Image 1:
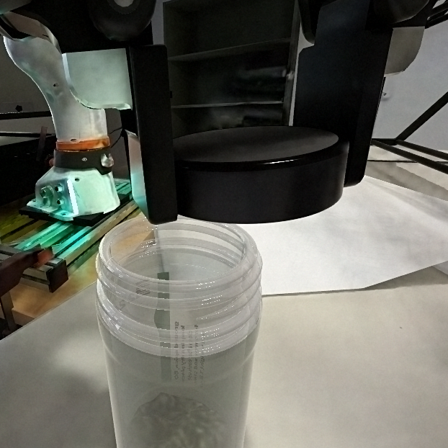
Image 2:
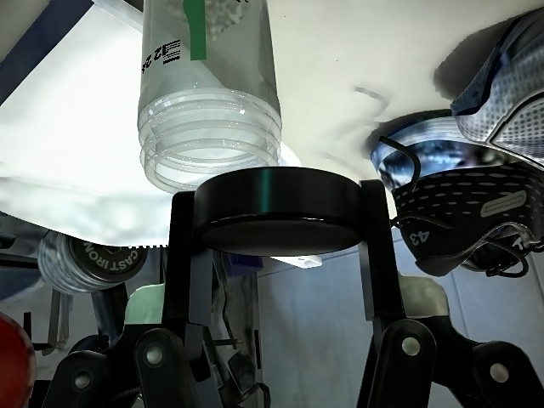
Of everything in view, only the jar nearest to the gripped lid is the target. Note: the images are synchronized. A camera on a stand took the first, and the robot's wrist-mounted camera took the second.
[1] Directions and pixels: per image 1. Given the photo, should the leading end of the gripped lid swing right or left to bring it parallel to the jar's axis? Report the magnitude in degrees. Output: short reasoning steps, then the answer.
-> Leading end at (238,185)
10 mm back along its center line: (239,151)
If it were straight, that would be at (241,151)
The difference has a component of 2.6 px left
At about 3.75 px/mm, that's 2.6 / 3.75 = 0.7 mm
Its tail end leans asin(0.7 / 10) = 4° that way, so its leading end points right
Answer: 4° left
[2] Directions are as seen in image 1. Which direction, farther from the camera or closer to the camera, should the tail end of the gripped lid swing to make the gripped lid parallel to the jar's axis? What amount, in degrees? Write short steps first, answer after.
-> Leading end at (238,185)
10 mm back along its center line: (239,151)
If it were straight, that would be at (241,151)
The difference has a component of 0.4 px closer to the camera
At about 0.7 px/mm, that's 0.4 / 0.7 = 0.6 mm
Its tail end leans asin(0.6 / 10) = 3° that way, so its leading end points farther from the camera
Answer: 3° farther
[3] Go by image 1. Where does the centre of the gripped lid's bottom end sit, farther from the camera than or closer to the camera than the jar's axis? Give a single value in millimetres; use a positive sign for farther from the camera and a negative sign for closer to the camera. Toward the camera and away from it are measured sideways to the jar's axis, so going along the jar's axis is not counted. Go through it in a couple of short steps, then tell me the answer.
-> Image 1: leading end at (238,185), jar at (175,238)
Image 2: leading end at (278,199), jar at (213,176)
Let g be the gap along the axis, d the offset away from image 1's camera, and s the offset to the right in image 1
s ≈ 17.1 mm
In image 1 it looks 15.5 mm out along the axis: 0.89 g + 0.46 d - 0.06 s = 15.5
In image 2 it looks 7.3 mm out along the axis: 0.91 g - 0.4 d + 0.09 s = 7.3
Solving: g = 12.0 mm, d = 12.8 mm
Answer: 12.8
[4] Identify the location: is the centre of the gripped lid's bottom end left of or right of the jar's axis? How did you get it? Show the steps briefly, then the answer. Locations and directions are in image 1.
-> Leading end at (238,185), jar at (175,238)
Gap along the axis ≈ 12.0 mm
Pushed straight on, it lands at (236,222)
Its miss has a component of 59.6 px right
Scale that way ≈ 3.49 px/mm
Offset = 59.6 / 3.49 = 17.1 mm
Answer: right
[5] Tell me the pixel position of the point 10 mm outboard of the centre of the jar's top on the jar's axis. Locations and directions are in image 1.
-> (175,205)
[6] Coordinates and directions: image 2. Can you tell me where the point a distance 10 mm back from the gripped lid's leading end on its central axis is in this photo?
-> (278,231)
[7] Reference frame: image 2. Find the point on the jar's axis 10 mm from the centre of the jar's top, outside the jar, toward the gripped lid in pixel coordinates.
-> (214,205)
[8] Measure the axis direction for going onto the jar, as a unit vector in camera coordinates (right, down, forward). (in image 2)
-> [-0.08, -0.94, 0.34]
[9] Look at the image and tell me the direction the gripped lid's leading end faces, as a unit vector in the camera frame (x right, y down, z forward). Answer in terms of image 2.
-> [0.00, -0.95, 0.32]
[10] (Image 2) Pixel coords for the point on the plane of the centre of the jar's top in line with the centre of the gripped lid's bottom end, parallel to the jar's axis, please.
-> (275,163)
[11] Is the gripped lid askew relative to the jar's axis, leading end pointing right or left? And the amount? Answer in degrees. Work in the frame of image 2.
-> 5° right
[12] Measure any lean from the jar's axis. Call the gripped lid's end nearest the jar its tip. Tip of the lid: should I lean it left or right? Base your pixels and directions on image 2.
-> Left.
